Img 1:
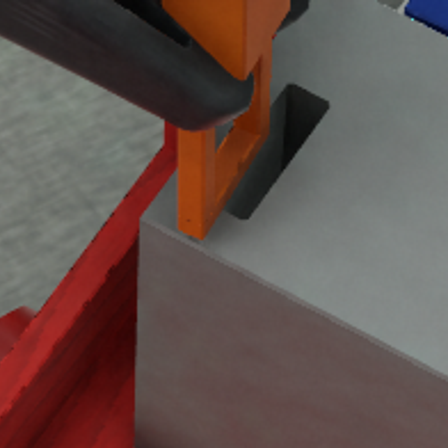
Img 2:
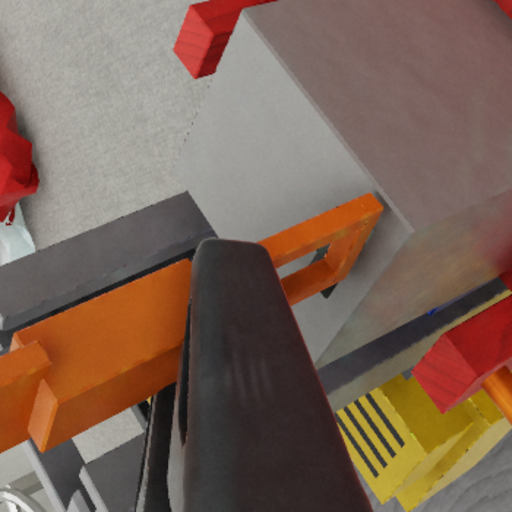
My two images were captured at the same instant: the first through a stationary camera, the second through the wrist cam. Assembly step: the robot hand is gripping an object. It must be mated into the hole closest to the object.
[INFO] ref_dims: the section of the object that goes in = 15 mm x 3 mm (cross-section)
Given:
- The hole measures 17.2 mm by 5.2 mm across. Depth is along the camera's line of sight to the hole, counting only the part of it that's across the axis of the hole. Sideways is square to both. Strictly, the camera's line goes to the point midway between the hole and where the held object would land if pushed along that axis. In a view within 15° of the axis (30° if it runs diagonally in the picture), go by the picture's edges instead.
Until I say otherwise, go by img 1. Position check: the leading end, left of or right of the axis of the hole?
left
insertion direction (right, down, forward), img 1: [-0.03, 0.49, 0.87]
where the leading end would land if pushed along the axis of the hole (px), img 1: (223, 187)
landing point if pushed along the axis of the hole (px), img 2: (363, 233)
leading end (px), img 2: (358, 236)
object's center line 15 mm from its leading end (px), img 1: (225, 93)
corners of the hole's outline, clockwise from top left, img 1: (289, 81), (332, 103), (246, 222), (202, 199)
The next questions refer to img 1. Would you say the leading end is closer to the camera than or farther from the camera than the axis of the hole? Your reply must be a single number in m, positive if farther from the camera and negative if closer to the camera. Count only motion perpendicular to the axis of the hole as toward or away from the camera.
-0.0047
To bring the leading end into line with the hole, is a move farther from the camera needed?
yes
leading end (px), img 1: (223, 182)
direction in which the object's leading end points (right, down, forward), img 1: [-0.01, 0.51, 0.86]
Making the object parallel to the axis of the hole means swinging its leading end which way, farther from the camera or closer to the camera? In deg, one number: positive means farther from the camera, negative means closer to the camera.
1
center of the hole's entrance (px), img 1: (267, 151)
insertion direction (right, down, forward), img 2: [0.77, -0.21, 0.61]
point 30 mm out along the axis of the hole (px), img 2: (150, 333)
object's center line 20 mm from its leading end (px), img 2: (237, 293)
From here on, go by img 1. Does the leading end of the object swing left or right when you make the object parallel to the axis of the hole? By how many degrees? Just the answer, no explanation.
1° left
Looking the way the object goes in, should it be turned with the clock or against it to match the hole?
With it
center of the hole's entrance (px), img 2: (338, 251)
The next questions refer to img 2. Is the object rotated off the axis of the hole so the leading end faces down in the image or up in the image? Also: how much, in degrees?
2° up
